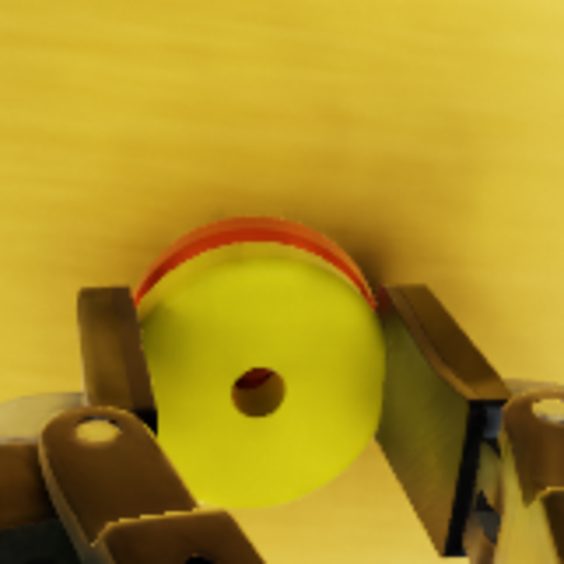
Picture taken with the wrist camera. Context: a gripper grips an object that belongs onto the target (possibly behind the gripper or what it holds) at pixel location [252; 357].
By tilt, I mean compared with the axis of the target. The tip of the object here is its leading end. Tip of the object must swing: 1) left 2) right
2
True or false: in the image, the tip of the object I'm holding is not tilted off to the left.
False
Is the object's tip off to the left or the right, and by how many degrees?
The left, 10°
